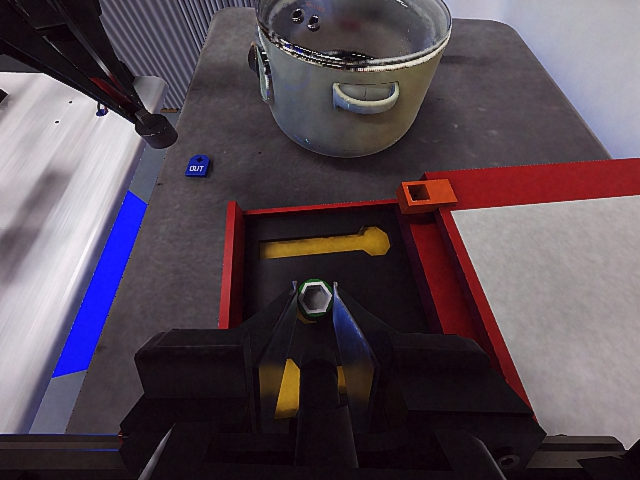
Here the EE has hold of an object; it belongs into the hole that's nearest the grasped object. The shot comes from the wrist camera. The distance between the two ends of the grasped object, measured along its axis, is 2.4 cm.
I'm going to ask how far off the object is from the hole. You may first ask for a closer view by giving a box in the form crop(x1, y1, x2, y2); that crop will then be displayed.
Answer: crop(260, 260, 360, 360)
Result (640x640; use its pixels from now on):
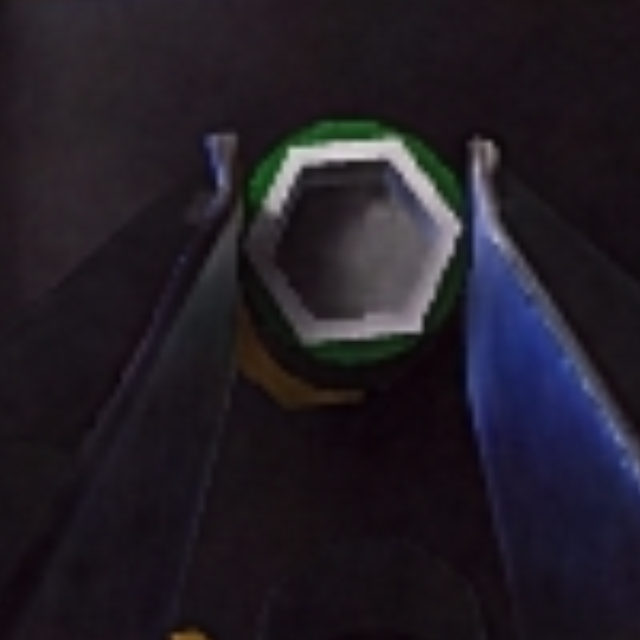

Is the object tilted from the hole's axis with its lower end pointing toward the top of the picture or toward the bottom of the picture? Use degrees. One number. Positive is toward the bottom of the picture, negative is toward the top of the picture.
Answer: 4.9

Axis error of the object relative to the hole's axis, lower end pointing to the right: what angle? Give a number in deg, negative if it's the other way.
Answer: -0.8
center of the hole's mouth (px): (320, 287)
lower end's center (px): (347, 282)
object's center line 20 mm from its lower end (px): (351, 245)
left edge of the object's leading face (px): (244, 282)
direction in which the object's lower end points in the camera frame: [-0.05, 0.46, 0.89]

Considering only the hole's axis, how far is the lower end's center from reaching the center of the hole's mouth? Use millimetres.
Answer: Can't tell exactly when looking along the axis: roughly 0 to 11 mm. A side view would help.
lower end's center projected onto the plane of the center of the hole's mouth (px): (346, 288)
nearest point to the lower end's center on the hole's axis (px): (319, 282)
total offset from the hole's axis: 3.0 mm
